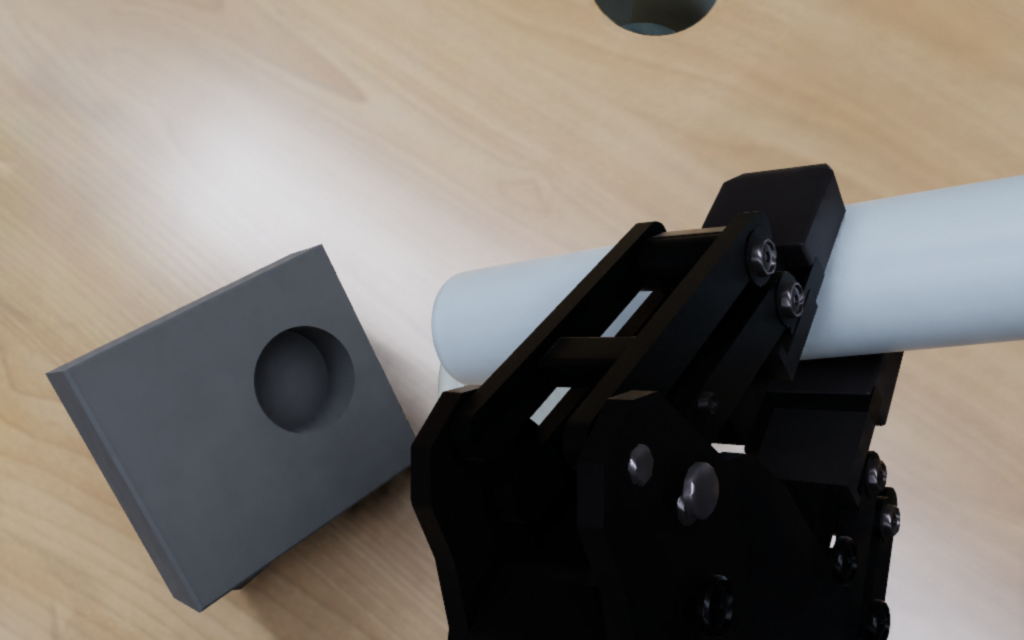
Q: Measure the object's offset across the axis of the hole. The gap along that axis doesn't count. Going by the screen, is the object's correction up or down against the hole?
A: The correction is down on the screen.
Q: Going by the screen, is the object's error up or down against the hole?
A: The error is up on the screen.
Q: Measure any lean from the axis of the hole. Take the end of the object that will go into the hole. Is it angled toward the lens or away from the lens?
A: Toward the lens
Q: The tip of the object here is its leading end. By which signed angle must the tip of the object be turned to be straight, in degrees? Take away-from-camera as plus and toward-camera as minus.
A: +17°
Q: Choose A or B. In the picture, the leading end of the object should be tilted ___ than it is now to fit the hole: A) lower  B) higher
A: B
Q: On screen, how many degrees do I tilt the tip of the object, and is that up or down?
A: 2°, up
